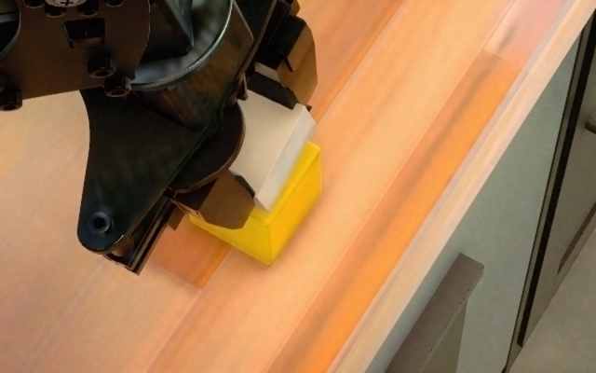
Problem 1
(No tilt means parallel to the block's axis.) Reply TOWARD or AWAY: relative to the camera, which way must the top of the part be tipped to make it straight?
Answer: AWAY
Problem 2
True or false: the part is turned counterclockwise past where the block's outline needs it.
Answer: True
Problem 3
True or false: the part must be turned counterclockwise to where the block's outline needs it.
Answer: False
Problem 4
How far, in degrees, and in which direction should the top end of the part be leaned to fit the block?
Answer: 13° to the right
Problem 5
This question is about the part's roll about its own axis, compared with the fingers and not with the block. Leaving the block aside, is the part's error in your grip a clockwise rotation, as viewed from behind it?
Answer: No
